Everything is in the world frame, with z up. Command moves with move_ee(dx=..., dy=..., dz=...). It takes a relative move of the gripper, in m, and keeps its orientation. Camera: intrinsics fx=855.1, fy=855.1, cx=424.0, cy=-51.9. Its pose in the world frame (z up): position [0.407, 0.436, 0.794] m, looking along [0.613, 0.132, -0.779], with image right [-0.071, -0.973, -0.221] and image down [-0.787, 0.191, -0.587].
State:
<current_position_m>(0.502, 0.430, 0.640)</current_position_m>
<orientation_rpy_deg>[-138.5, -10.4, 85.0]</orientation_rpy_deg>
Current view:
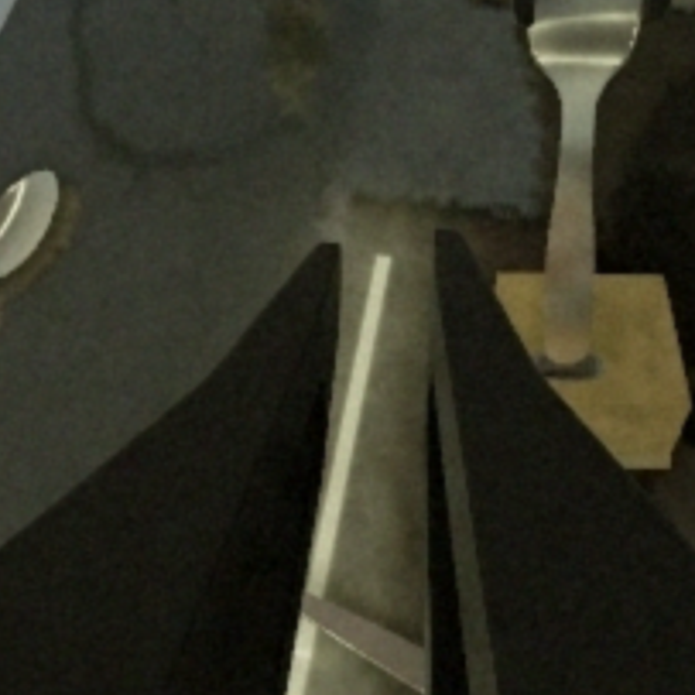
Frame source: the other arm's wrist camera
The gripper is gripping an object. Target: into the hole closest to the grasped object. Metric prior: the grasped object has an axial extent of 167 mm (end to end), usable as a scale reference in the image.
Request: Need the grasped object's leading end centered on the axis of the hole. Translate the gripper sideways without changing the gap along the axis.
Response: move_ee(dx=0.000, dy=0.000, dz=0.000)
